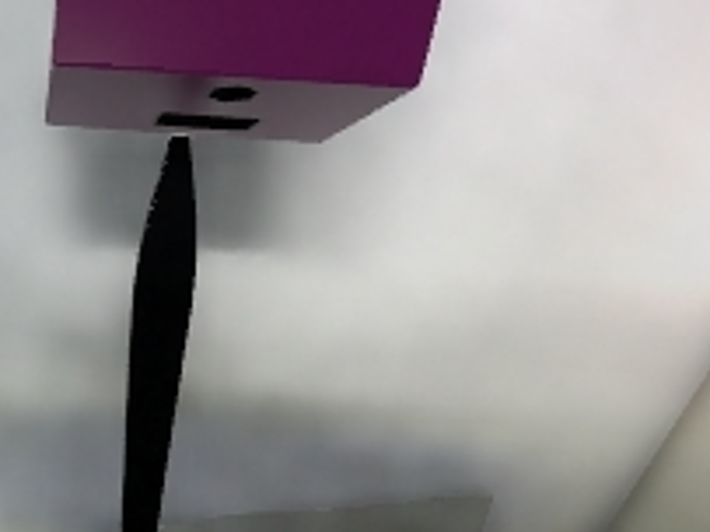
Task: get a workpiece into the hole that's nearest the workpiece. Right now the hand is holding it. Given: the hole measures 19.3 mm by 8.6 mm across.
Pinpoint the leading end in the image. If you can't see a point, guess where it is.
[179, 137]
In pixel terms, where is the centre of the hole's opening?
[205, 122]
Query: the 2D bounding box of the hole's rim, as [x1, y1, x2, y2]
[155, 113, 258, 130]
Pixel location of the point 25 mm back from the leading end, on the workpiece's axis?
[166, 268]
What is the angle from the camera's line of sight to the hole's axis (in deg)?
75
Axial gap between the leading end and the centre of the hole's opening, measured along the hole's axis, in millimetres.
2.2 mm
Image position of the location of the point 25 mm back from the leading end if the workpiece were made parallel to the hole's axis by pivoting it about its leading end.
[160, 267]
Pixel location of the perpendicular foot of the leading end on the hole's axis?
[203, 135]
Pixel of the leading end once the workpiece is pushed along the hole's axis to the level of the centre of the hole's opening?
[181, 124]
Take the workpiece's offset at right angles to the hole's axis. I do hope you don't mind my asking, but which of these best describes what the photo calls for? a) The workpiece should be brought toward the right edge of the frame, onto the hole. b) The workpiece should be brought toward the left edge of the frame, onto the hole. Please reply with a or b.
a
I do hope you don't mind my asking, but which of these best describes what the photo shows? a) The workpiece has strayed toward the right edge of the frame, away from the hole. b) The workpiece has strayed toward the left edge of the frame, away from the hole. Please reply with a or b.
b
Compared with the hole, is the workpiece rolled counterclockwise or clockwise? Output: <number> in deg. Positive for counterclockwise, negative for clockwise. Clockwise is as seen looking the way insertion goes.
-2
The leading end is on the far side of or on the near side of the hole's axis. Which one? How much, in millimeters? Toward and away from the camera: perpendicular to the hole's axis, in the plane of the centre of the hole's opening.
Unclear from this view: somewhere between 5.0 mm to the near side and 5.0 mm to the far side. I'd look again from closer, or from another side.
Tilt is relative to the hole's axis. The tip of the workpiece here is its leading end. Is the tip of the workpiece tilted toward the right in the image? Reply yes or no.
no
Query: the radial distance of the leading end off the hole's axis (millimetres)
4.9
